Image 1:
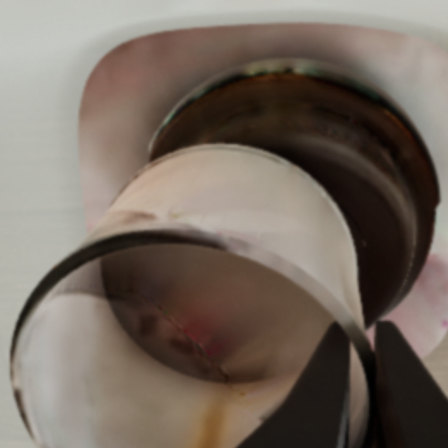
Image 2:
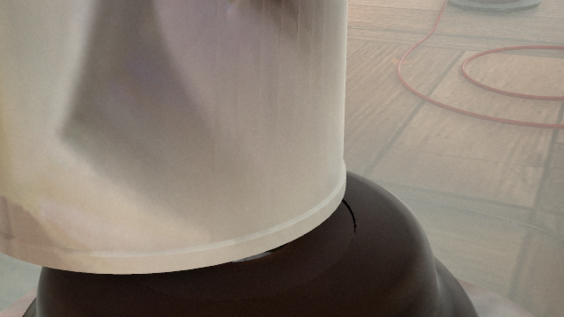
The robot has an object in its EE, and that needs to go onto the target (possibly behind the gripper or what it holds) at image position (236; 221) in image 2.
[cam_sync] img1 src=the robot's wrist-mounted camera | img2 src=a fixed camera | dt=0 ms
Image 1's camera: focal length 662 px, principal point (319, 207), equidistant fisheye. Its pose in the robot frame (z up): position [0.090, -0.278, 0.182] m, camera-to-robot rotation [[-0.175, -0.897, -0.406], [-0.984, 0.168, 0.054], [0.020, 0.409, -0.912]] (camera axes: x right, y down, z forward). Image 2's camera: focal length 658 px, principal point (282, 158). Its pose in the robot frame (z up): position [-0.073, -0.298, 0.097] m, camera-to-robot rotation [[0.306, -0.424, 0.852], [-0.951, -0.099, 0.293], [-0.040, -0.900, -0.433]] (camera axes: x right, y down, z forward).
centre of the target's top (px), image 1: (284, 260)
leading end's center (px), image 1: (225, 272)
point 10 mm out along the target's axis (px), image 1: (283, 280)
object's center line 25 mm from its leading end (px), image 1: (211, 323)
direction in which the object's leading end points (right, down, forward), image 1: [-0.02, -0.33, 0.94]
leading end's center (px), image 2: (164, 179)
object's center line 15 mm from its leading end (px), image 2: (158, 96)
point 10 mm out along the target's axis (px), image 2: (232, 168)
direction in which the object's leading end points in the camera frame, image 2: [0.00, 0.93, 0.36]
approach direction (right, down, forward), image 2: [0.04, 0.90, 0.43]
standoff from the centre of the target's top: 5 mm
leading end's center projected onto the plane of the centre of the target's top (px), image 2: (167, 205)
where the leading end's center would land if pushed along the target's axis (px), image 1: (227, 262)
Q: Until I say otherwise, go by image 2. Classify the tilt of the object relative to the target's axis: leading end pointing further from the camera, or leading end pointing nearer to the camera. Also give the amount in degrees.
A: 4 degrees nearer
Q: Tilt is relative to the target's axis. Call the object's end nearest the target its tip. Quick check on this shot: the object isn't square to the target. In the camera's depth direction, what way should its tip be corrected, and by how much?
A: Away from the camera, 4°
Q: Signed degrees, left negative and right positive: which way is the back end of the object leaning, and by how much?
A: +3°
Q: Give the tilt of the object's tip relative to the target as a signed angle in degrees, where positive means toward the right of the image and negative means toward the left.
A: -3°
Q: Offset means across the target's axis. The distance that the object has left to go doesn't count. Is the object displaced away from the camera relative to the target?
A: Yes
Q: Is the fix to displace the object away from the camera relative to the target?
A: No
